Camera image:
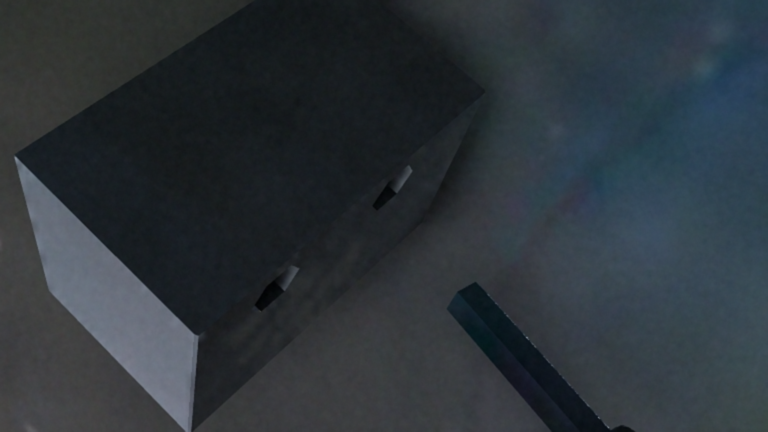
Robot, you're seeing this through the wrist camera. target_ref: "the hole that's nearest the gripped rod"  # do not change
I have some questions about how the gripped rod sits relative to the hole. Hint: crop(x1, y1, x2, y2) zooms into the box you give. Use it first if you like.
crop(260, 62, 630, 432)
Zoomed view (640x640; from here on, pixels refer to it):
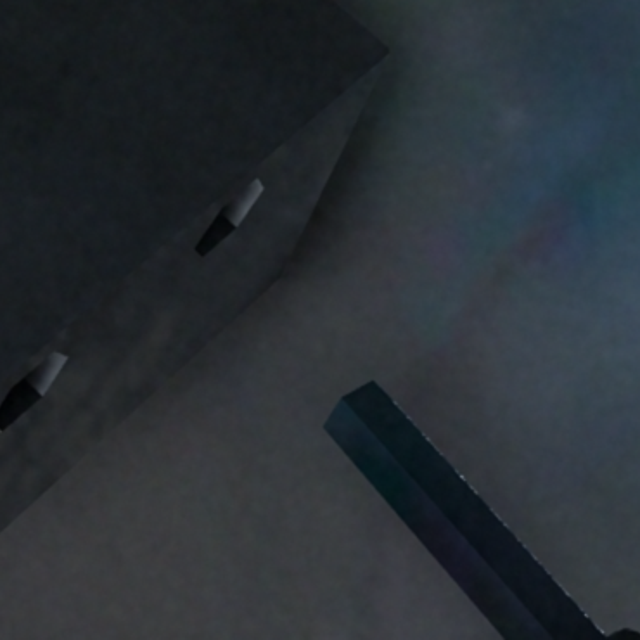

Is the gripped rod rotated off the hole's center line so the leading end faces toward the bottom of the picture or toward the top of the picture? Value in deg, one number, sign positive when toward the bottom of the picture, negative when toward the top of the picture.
-6

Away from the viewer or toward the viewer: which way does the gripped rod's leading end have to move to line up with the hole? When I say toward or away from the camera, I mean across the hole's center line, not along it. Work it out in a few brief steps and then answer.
Leading end at (354, 409), hole at (229, 218)
Gap along the axis ≈ 22.1 mm
Pushed straight in, it lands at (195, 265)
Its miss has a component of 6.2 px away from the viewer
Scale that way ≈ 2.1 px/mm
Offset = 6.2 / 2.1 = 3.0 mm
So: Toward

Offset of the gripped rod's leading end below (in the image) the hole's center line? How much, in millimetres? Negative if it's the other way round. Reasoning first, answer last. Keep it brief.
Leading end at (354, 409), hole at (229, 218)
Gap along the axis ≈ 22.1 mm
Pushed straight in, it lands at (195, 265)
Its miss has a component of 57.8 px toward the bottom of the picture
Scale that way ≈ 9.75 px/mm
Offset = 57.8 / 9.75 = 5.9 mm
So: 5.9

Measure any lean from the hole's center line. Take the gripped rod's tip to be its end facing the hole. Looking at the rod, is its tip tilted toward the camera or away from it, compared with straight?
away

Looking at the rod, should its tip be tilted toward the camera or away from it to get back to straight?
toward
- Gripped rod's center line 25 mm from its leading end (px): (517, 594)
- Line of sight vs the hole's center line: 77°
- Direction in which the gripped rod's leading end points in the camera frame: [-0.56, -0.64, 0.53]
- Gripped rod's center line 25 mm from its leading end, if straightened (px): (545, 582)
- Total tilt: 21°
